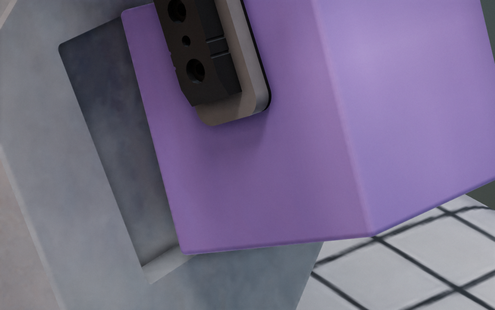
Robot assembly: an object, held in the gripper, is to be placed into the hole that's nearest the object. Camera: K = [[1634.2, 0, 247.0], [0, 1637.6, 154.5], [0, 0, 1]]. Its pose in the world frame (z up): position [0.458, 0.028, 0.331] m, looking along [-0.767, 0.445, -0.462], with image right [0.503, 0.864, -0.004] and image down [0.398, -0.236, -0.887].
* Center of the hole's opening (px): (186,121)
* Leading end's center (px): (231,107)
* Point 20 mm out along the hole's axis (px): (235,111)
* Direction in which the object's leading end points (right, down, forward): [-0.72, 0.11, 0.68]
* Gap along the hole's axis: 7.6 mm
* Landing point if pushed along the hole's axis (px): (213,111)

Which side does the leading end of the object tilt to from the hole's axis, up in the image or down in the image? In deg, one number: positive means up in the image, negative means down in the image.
1

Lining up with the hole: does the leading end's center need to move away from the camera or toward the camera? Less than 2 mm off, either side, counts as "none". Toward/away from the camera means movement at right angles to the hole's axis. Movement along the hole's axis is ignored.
Toward

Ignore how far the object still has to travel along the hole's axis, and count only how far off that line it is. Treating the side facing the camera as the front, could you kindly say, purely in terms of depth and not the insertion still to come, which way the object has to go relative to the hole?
Toward the front

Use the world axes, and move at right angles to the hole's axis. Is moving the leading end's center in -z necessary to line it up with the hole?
No

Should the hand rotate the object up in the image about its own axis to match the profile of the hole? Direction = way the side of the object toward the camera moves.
No

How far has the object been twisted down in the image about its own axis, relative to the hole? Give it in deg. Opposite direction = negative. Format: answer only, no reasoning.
-8

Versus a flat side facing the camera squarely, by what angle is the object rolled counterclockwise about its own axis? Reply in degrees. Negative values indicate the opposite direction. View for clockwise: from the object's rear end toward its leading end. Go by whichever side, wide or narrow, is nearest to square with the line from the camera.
6

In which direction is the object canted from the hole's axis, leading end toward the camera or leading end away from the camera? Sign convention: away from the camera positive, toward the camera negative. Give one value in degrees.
0

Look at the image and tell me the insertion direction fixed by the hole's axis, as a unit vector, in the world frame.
[-0.84, -0.34, -0.42]

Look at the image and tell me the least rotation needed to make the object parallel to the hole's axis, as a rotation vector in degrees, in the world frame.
[0, -1, 0]
